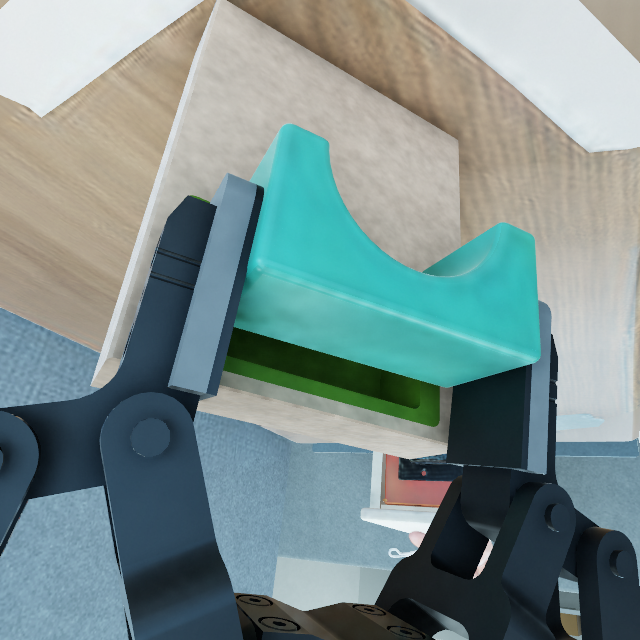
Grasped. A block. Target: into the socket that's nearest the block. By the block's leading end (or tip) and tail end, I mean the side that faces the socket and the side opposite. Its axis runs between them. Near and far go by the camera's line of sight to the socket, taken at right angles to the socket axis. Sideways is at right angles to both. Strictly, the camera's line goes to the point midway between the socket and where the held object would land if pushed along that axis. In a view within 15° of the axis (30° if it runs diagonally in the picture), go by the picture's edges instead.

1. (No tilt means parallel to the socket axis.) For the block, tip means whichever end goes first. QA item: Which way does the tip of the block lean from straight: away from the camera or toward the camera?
The tip leans 5° away from the camera.

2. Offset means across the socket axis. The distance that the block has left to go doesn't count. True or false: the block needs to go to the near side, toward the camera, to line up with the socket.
True

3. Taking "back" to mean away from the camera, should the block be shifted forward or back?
forward
